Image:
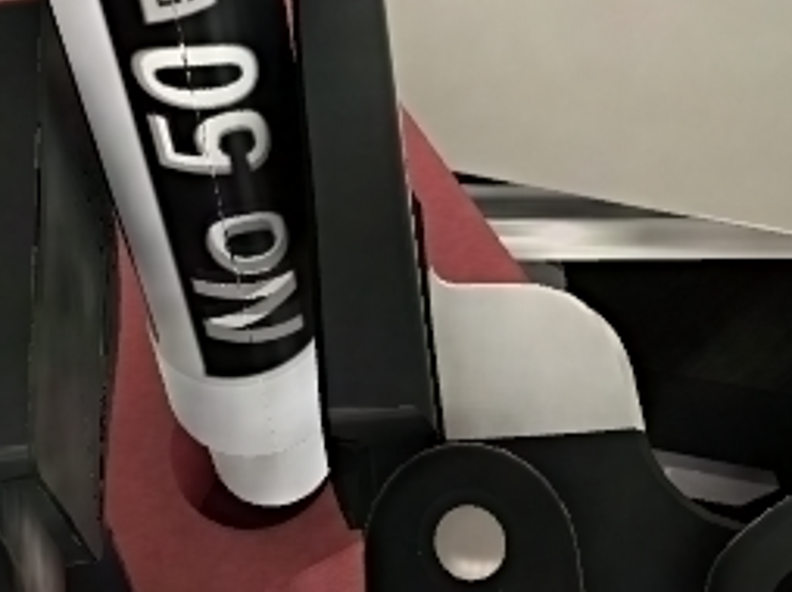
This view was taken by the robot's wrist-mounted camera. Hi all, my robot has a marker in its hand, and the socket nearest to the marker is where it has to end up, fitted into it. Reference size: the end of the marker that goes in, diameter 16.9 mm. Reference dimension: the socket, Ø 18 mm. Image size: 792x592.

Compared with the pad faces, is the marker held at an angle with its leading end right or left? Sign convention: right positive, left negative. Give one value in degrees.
1

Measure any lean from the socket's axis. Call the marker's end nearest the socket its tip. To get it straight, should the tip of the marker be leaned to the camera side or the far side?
Lean it 4° to the far side.

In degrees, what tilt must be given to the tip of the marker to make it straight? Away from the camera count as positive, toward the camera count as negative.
+4°

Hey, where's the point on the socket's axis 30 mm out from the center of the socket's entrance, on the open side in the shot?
(210, 286)

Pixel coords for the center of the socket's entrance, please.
(253, 444)

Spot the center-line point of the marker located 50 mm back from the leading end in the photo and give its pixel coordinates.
(191, 95)

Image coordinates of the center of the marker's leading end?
(274, 447)

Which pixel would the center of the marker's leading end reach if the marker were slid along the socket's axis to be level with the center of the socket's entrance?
(286, 498)

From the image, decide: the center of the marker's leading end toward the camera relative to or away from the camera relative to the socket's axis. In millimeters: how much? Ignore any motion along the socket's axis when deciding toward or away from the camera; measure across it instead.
Toward, 7 mm

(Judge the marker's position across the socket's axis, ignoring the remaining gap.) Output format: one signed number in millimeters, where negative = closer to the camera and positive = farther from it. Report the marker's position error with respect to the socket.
-7
